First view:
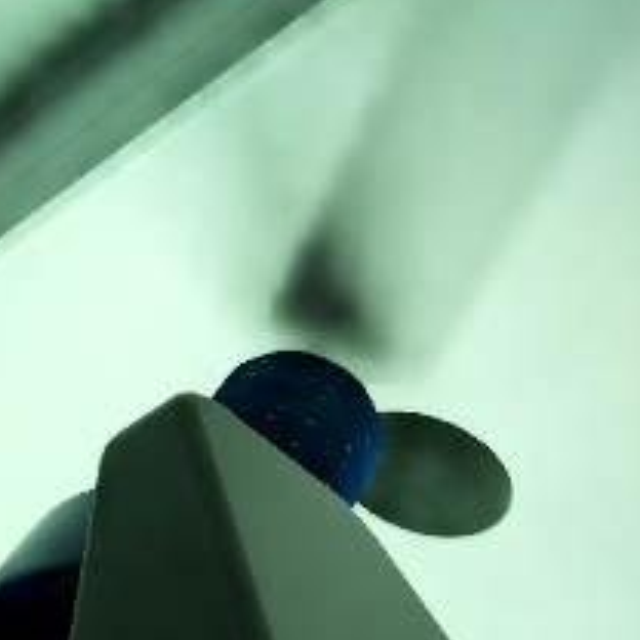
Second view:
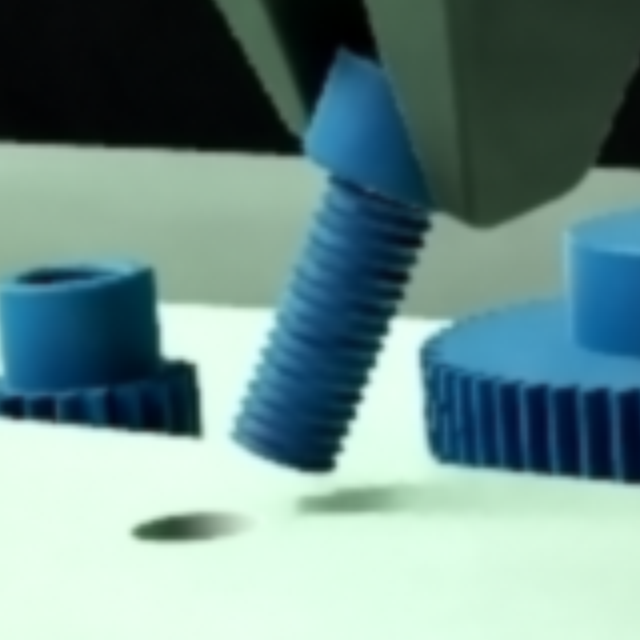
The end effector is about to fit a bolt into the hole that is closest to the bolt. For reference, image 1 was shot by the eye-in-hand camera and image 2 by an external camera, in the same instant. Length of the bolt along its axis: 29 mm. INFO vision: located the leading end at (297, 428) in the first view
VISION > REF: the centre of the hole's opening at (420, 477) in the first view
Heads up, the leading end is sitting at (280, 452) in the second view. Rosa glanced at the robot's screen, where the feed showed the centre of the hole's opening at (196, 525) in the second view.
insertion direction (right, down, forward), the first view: [0.33, -0.71, 0.62]
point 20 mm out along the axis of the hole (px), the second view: (170, 240)
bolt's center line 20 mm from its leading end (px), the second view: (381, 189)
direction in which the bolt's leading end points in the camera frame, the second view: [-0.35, 0.91, 0.23]
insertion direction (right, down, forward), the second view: [0.09, 0.97, 0.21]
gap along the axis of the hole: 0.37 cm
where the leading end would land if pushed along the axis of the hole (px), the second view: (285, 502)
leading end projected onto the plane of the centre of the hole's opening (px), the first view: (320, 372)
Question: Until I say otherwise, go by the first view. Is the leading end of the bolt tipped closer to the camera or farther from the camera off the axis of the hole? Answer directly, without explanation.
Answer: farther
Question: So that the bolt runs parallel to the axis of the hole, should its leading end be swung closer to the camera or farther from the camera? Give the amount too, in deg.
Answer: closer, 25°
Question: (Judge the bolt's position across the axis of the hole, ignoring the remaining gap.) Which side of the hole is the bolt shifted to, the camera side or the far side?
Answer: The camera side, 4.8 mm.
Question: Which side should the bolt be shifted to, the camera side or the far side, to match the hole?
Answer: The far side, 4.8 mm.
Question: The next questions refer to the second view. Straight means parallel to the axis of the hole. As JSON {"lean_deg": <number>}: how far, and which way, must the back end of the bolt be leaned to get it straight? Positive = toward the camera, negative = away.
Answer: {"lean_deg": -3}
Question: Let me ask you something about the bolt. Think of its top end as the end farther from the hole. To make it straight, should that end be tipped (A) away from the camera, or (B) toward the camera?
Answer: A
